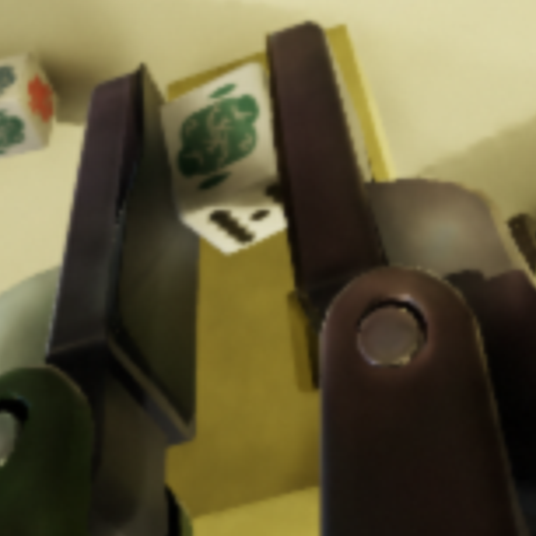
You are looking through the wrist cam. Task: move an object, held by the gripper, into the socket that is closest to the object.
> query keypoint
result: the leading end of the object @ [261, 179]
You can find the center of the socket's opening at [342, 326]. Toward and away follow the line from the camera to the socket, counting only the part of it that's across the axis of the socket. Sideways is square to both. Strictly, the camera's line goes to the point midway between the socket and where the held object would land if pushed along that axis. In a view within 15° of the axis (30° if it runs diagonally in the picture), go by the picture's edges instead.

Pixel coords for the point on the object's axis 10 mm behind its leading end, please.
[236, 152]

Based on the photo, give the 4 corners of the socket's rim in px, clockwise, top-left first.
[285, 292], [382, 263], [407, 365], [298, 395]

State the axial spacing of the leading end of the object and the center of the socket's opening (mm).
32 mm

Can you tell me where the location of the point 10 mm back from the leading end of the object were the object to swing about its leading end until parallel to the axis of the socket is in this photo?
[234, 131]

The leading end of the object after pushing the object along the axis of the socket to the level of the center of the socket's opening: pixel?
[332, 305]

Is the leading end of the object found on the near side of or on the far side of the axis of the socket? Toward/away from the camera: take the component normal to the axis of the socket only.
Far side

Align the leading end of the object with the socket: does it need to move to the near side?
Yes

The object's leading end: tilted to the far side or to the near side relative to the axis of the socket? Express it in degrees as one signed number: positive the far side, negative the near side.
18

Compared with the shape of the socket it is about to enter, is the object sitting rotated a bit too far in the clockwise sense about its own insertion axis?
No

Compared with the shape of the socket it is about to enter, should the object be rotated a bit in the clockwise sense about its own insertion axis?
Yes

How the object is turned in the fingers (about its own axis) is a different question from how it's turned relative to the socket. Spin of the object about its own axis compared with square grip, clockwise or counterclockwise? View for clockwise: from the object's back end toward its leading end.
Counterclockwise

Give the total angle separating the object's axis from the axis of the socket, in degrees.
19 deg
